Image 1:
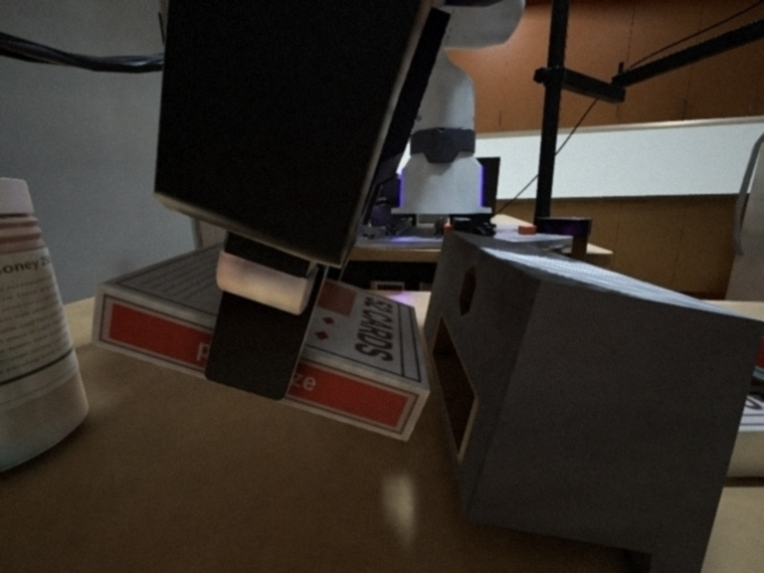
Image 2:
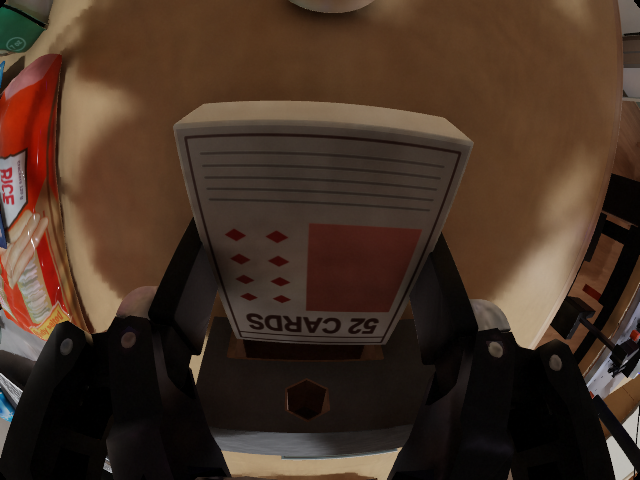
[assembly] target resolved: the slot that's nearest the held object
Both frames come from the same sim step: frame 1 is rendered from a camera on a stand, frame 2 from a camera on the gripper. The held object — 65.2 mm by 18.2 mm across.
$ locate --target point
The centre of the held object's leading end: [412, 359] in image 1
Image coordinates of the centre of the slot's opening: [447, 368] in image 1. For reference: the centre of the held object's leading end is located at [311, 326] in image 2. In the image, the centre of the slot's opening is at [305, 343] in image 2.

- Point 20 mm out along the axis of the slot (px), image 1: [393, 358]
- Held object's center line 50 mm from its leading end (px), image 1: [281, 316]
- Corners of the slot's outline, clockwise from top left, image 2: [240, 325], [369, 327], [376, 358], [234, 356]
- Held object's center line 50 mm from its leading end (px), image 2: [317, 243]
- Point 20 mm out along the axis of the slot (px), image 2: [307, 316]
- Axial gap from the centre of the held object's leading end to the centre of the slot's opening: 13.1 mm
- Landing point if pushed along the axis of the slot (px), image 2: [310, 343]
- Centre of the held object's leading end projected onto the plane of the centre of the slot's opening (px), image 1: [446, 365]

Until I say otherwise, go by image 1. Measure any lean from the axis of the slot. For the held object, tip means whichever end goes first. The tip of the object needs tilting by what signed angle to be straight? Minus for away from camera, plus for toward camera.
+5°

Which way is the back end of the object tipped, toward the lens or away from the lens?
Toward the lens

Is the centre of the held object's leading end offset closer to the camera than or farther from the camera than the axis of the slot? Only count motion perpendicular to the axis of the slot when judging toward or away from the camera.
Farther

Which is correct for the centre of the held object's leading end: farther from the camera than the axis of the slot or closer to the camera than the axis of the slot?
Farther

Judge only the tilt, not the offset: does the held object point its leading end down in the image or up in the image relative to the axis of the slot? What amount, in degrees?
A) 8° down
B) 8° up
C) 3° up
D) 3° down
A

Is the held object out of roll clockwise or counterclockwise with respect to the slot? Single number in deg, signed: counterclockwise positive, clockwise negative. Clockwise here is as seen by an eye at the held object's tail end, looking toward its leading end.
-3

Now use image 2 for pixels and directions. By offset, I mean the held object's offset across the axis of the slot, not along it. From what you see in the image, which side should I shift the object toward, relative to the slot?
The left
